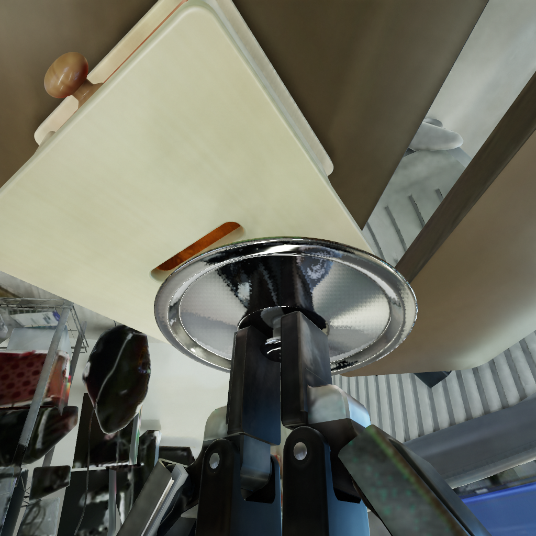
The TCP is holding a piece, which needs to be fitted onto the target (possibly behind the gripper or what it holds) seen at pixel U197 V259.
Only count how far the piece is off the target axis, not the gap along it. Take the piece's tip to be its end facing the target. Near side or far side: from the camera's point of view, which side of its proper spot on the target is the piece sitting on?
Near side
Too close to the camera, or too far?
Too close.
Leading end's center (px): [274, 322]
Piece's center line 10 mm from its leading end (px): [274, 345]
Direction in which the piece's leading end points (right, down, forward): [0.02, -0.76, 0.65]
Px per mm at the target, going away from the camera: 1.4
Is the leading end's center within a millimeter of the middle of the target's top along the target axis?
No
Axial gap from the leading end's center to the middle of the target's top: 0.0480 m
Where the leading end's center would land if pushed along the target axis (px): [260, 238]
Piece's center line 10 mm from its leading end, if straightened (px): [278, 344]
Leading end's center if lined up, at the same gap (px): [196, 344]
